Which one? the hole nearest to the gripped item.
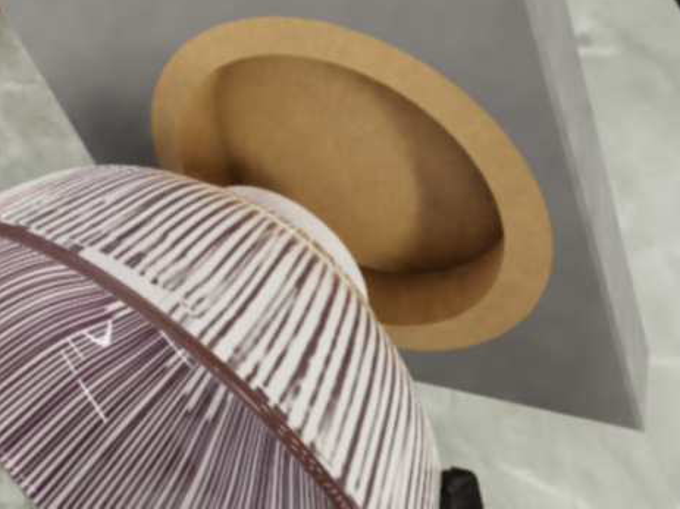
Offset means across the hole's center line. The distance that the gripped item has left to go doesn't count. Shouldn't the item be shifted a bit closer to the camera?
Yes
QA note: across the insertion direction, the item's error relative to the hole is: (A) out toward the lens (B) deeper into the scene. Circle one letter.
B
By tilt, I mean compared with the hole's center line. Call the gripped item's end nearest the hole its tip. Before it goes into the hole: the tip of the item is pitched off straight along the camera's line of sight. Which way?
Away from the lens
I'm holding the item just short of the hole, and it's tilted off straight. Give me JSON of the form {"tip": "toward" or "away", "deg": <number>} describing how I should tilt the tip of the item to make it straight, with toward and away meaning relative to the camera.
{"tip": "toward", "deg": 5}
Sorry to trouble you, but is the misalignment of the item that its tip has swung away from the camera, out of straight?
Yes
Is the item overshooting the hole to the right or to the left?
left
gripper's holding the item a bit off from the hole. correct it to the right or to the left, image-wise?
to the right
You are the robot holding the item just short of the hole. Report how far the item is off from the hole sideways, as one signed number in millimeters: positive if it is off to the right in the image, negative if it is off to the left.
-1.0 mm
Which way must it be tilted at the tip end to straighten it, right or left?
left
